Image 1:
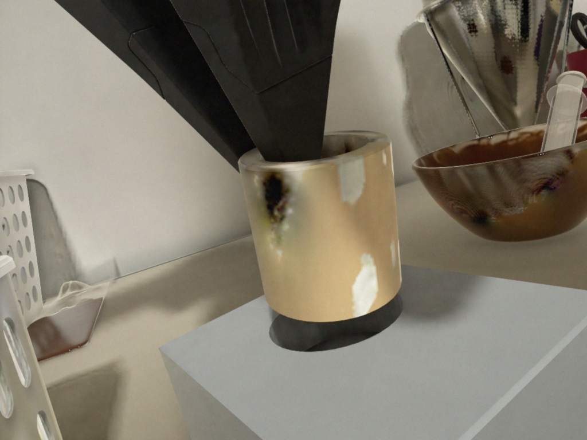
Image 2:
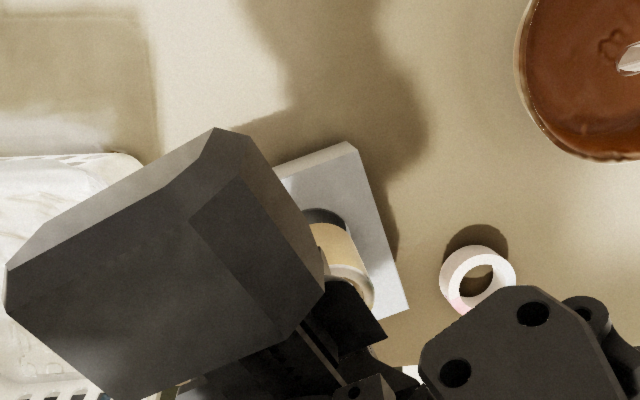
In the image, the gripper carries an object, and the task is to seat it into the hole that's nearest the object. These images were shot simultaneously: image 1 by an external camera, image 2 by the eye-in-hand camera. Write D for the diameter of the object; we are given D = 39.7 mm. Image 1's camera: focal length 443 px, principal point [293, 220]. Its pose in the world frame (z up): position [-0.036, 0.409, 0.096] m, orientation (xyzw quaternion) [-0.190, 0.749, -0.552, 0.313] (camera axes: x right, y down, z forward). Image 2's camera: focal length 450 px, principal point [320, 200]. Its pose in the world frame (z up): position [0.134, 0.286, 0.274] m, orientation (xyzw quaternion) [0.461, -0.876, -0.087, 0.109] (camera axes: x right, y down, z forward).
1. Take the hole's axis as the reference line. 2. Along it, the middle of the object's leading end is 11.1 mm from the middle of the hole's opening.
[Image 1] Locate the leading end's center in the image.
[331, 282]

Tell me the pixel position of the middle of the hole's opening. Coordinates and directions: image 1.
[334, 314]

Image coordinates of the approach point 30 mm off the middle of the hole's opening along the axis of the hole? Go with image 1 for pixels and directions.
[309, 220]

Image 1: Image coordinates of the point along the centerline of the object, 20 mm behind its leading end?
[322, 218]

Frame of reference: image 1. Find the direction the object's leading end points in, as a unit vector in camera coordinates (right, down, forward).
[0.15, 0.92, 0.35]

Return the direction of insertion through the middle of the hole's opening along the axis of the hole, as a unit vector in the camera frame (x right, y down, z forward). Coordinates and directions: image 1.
[0.26, 0.95, 0.20]

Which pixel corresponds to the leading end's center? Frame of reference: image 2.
[318, 255]

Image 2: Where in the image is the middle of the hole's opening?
[314, 243]

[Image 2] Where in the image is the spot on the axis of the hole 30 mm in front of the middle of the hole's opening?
[320, 264]

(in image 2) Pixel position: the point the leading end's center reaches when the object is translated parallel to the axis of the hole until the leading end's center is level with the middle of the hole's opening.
[316, 248]

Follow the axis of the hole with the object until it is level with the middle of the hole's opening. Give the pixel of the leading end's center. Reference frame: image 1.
[340, 316]

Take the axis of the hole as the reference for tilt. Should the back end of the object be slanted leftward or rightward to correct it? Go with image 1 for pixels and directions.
It should be slanted leftward.

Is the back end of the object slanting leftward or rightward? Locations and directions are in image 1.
It slants rightward.

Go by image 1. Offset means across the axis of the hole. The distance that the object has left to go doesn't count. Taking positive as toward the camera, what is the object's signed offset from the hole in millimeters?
+2.4 mm

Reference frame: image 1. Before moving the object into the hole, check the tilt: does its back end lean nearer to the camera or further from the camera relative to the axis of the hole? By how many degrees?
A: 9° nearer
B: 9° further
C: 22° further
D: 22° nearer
A

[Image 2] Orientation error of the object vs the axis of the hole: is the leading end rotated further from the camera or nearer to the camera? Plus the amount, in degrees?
11° nearer
